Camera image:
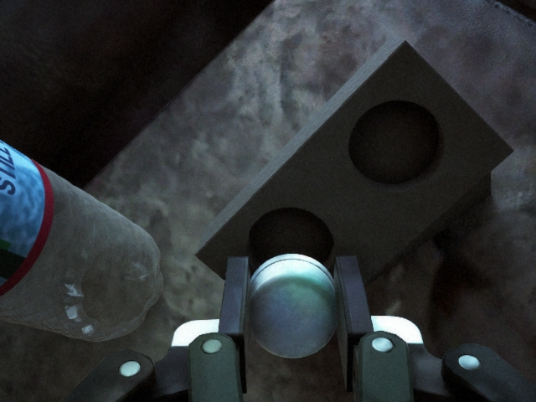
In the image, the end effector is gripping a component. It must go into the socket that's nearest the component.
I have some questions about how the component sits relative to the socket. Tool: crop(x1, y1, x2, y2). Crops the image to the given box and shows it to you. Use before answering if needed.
crop(170, 150, 420, 400)
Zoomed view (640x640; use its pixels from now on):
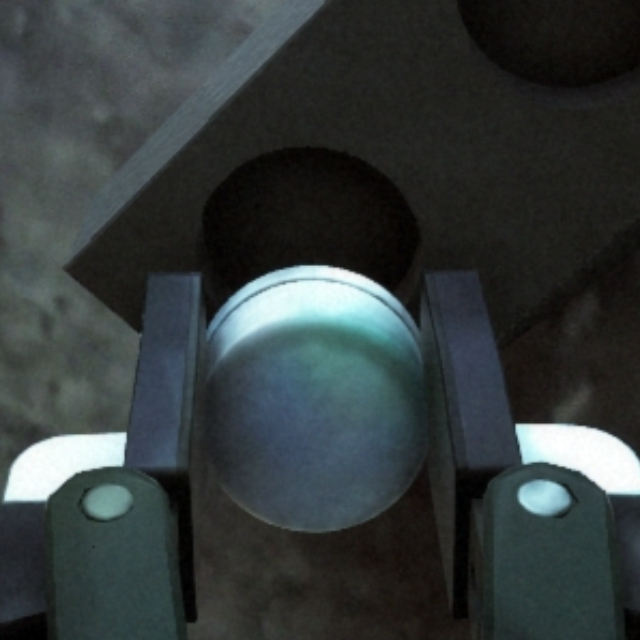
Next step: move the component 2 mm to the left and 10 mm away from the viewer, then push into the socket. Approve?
No. That move goes the wrong way. Tilt the component's tail end 3.7° to the left and 7.2° away from the viewer, pivoting on its leading end. Shift the component 2 mm to the left and 10 mm toward the viewer. Then push it straight in.
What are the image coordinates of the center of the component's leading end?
(312, 375)
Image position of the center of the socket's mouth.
(308, 252)
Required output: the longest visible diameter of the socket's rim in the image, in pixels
226 px
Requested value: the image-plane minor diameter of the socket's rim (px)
205 px
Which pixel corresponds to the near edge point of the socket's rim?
(316, 146)
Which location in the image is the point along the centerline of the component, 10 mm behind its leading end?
(316, 406)
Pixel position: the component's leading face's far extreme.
(304, 482)
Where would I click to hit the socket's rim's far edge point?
(299, 353)
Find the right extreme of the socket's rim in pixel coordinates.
(421, 262)
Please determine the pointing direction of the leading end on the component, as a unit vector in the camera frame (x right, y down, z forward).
[0.00, -0.21, 0.98]
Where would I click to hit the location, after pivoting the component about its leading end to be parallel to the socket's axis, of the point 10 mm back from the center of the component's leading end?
(309, 415)
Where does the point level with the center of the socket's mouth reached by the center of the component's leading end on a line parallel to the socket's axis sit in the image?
(316, 324)
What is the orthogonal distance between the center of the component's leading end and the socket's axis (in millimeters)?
11 mm
